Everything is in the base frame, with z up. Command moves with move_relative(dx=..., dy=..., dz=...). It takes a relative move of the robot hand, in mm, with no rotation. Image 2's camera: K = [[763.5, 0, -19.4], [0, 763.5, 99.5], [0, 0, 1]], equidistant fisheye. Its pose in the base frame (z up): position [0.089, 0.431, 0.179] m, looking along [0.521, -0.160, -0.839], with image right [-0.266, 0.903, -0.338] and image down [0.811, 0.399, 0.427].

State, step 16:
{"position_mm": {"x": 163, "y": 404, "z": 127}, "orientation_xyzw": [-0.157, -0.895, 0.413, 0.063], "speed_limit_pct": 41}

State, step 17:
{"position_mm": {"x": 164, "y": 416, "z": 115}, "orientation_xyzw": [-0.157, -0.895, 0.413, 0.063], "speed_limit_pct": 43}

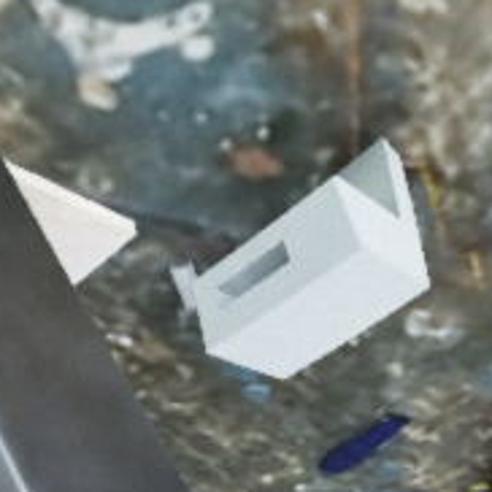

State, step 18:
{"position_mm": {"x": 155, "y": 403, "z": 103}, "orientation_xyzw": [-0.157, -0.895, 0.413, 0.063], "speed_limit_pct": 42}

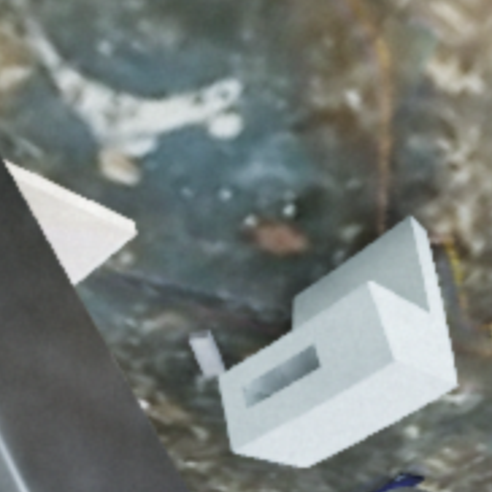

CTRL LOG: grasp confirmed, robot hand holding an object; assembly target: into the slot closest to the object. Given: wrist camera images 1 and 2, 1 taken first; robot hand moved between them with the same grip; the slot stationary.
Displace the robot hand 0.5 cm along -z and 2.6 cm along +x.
move_relative(dx=26, dy=0, dz=-5)
